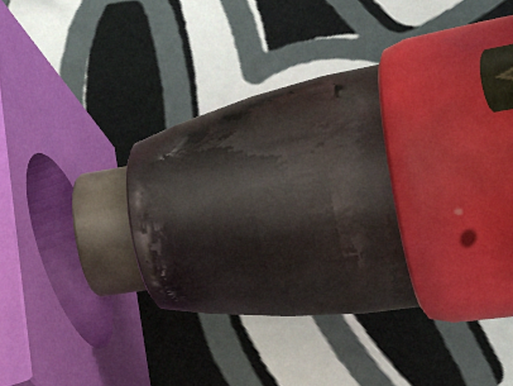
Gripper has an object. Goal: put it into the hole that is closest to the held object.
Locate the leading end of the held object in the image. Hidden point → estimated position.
[89, 235]

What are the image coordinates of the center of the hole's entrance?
[70, 250]

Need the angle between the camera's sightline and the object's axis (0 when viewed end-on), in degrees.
76

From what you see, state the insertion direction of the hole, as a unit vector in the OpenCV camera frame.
[-0.91, 0.33, 0.24]

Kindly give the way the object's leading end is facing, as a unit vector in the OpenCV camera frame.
[-0.96, 0.17, 0.21]

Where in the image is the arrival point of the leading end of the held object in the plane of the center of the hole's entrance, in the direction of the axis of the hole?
[71, 241]

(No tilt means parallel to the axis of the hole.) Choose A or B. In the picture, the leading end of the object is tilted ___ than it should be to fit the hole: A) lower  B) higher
B

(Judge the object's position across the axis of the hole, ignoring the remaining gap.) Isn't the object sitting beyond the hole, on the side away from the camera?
Yes

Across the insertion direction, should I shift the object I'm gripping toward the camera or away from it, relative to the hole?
I should shift it toward the camera.

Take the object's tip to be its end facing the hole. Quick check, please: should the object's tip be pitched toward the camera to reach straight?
No

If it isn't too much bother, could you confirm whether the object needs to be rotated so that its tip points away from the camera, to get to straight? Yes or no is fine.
Yes

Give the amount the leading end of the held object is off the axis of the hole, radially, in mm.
3.3
